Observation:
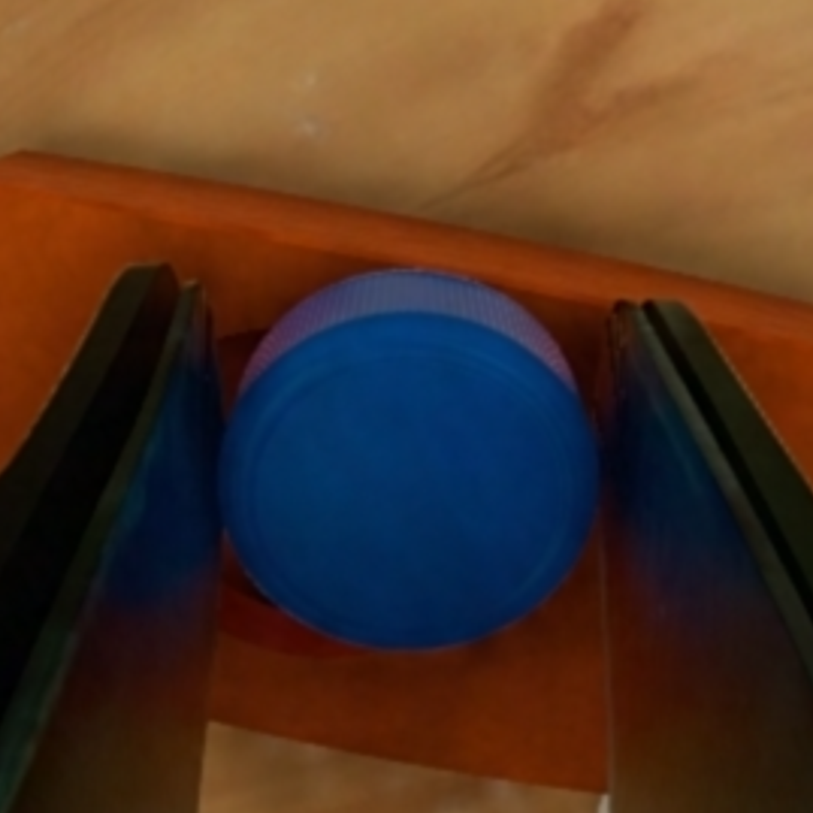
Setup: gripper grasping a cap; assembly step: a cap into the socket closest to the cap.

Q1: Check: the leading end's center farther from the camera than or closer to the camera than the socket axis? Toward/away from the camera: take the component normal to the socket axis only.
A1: closer
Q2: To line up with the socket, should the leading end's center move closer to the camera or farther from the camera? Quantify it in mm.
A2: 11 mm farther
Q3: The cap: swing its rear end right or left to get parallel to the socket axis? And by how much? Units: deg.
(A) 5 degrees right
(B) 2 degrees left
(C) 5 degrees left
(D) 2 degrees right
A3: C
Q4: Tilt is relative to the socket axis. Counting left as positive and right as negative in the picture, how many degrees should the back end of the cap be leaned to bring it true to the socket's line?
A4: 5°
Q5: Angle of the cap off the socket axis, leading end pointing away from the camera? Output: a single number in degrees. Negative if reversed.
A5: 2
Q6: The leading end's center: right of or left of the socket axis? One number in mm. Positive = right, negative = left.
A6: 8
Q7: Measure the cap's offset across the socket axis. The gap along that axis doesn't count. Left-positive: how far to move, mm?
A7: 8 mm
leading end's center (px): [407, 438]
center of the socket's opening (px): [300, 508]
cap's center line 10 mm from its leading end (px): [408, 493]
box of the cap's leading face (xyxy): [234, 269, 580, 581]
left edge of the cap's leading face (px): [238, 394]
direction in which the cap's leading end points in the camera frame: [0.03, -0.35, 0.93]
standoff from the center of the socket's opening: 2 mm
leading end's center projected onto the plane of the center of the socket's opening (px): [409, 427]
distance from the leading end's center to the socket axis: 14 mm
